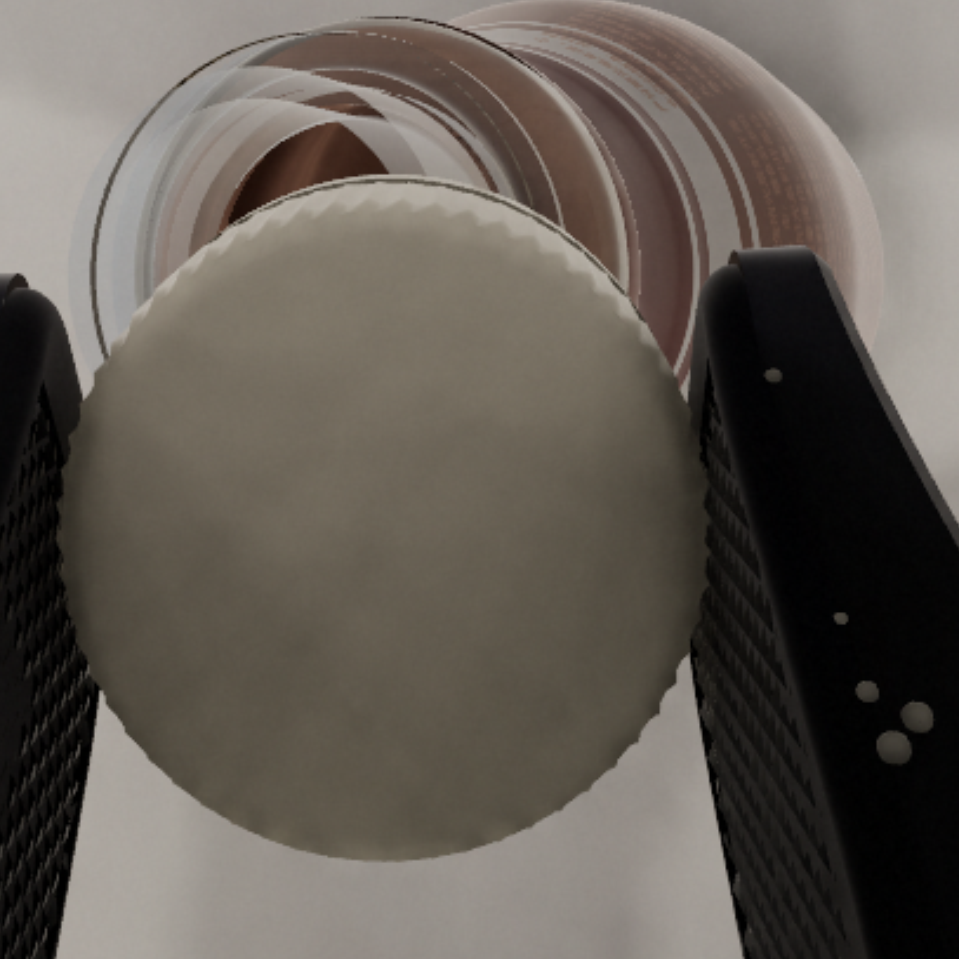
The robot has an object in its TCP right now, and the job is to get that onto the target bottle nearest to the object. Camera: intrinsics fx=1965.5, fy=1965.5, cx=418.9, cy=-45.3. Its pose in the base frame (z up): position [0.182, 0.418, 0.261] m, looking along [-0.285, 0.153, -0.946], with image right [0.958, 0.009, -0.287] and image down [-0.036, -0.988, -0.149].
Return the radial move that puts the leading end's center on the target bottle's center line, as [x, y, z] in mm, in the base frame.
[-12.2, 10.4, 0.0]
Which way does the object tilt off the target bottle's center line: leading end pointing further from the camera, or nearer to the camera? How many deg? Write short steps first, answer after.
Leading end at (393, 464)
10 mm back along its center line: (386, 507)
If it were straight, that would be at (333, 483)
The difference has a component of 46.7 px nearer to the camera
At about 18.99 px/mm, that's 46.7 / 18.99 = 2.5 mm
Its back end leans asin(2.5 / 10) = 14° that way, so its leading end points further from the camera
So: 14° further
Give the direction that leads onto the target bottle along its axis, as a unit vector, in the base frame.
[0.00, 0.00, -1.00]
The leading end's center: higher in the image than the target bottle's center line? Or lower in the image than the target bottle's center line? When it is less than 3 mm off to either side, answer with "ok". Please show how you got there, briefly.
Leading end at (393, 464), target bottle at (252, 269)
Gap along the axis ≈ 9.2 mm
Pushed straight on, it lands at (440, 449)
Its miss has a component of 203.4 px toward the bottom of the picture
Scale that way ≈ 16.83 px/mm
Offset = 203.4 / 16.83 = 12.1 mm
So: Lower
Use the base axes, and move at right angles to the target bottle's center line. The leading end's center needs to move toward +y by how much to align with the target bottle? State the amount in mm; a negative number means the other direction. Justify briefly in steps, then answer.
Move toward the bottom of the picture ≈ -12.1 mm, along [0.15, -0.99, 0.00]
Move further from the camera ≈ 10.5 mm, along [-0.99, -0.15, 0.00]
y: -12.1 × -0.99 + 10.5 × -0.15 = 10.4 mm
So: 10.4
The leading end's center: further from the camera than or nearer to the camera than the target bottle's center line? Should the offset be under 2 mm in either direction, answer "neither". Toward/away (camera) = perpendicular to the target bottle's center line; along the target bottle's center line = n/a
Nearer
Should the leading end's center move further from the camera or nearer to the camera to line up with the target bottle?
Further
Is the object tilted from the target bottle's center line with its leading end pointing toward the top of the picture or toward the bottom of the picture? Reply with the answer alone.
Up
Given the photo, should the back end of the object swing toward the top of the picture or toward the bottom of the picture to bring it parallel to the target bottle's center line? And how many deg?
9° up
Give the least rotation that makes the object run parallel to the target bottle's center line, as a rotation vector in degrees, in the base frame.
[-6, -15, 0]
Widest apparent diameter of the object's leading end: 583 px
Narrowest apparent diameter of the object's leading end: 572 px
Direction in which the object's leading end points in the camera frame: [0.02, 0.04, 1.00]
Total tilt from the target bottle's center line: 17°
